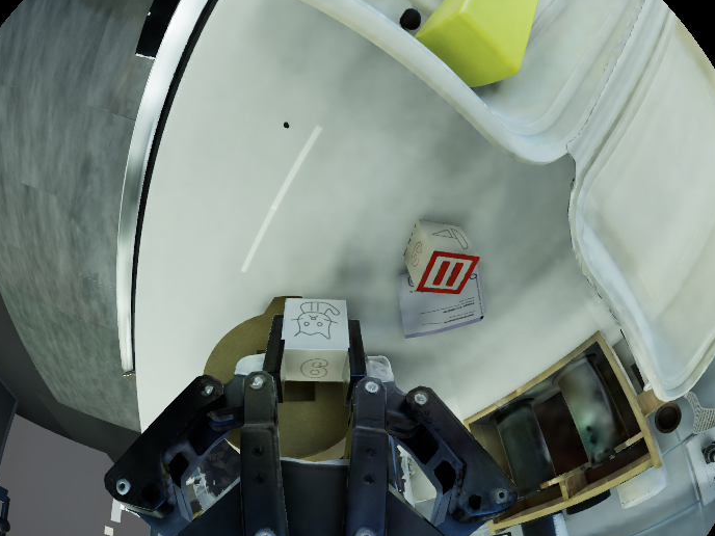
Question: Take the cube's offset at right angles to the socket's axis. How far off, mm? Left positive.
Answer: -17.5 mm

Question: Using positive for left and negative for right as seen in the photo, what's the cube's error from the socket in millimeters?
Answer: -17.5 mm

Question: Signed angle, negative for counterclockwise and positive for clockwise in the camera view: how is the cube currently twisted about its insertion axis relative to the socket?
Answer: 2.0°

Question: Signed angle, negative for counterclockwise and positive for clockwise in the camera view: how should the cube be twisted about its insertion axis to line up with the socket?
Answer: -2.0°

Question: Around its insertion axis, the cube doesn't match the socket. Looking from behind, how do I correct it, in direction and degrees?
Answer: Counter-clockwise by 2.0°

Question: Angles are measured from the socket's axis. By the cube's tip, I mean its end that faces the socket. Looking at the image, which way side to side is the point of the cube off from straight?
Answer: Left

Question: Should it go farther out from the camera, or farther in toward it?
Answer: Farther in toward the camera, 1.9 mm.

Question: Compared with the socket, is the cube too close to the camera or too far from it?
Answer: Too far

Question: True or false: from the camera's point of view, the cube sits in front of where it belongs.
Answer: False
